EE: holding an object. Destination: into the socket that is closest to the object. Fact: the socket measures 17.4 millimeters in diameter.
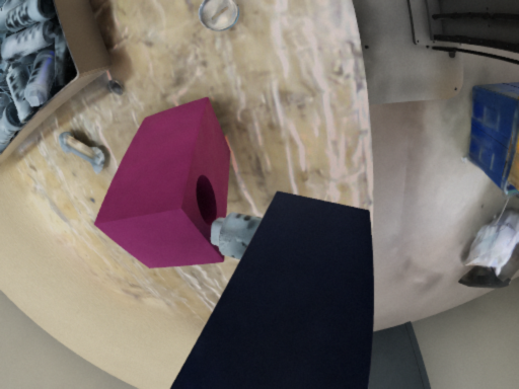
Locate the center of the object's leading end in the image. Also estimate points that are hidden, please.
(214, 230)
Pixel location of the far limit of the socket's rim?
(215, 200)
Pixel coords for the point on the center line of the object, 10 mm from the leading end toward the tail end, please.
(244, 237)
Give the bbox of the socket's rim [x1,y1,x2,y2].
[196, 174, 216, 225]
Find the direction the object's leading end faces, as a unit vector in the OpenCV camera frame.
[-0.96, -0.18, 0.23]
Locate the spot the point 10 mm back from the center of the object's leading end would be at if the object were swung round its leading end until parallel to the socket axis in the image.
(245, 225)
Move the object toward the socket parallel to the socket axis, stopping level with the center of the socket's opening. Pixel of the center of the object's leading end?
(207, 231)
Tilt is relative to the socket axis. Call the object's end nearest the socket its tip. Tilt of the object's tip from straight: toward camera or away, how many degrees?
Away, 5°
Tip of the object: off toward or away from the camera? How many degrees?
Away, 5°
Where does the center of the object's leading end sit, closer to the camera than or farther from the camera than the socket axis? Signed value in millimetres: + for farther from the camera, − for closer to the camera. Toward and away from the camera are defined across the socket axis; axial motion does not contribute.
-4.7
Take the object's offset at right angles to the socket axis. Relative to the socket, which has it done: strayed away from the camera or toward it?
toward
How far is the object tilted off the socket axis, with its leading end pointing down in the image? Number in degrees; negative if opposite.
-20
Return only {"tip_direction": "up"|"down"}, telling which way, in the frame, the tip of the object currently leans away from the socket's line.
{"tip_direction": "up"}
